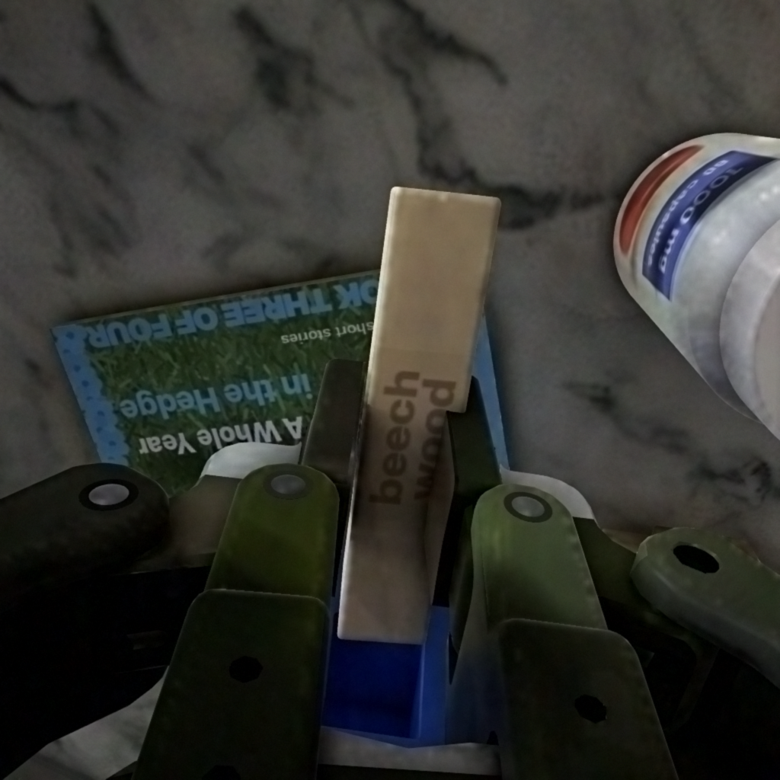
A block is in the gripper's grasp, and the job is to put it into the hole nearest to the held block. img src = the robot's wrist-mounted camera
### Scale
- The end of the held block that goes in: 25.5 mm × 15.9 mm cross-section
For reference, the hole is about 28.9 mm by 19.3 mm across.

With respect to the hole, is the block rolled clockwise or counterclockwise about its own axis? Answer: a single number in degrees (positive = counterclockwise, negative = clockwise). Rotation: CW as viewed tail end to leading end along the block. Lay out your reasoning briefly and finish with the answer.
Across its leading end, its midline runs from (340, 599) to (421, 605)
Matched to the hole, that would run from (340, 597) to (421, 607)
So it's rolled about 5° counterclockwise
Answer: 5
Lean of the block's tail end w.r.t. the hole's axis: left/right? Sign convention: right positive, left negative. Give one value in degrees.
-1
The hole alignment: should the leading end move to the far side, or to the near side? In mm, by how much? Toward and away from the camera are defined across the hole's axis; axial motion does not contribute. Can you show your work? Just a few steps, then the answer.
Leading end at (380, 602), hole at (373, 669)
Gap along the axis ≈ 13.4 mm
Pushed straight in, it lands at (373, 657)
Its miss has a component of 11.5 px to the far side
Scale that way ≈ 3.88 px/mm
Offset = 11.5 / 3.88 = 3.0 mm
Answer: near side, 3.0 mm
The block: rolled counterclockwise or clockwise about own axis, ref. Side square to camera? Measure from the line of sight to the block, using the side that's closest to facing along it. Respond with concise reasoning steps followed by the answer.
Across its leading end, its midline runs from (340, 599) to (421, 605)
Square to the camera, that would run from (340, 597) to (421, 607)
So it's rolled about 4° counterclockwise
Answer: counterclockwise
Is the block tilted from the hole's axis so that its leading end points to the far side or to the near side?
near side
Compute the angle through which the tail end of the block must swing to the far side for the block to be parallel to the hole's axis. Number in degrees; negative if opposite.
-7
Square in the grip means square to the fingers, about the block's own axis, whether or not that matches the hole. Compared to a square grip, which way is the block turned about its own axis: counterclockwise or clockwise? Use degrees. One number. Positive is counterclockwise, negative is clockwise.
1
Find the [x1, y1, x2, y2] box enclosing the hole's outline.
[308, 611, 426, 740]
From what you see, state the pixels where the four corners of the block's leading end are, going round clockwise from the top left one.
(343, 564), (417, 570), (426, 648), (336, 641)
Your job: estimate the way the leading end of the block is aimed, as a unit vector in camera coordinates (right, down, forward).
[-0.10, 0.96, 0.27]
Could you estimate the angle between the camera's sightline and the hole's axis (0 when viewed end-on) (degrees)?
46 degrees
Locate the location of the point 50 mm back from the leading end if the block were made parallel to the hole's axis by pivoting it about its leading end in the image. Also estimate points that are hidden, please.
(415, 350)
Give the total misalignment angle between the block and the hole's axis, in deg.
7 degrees
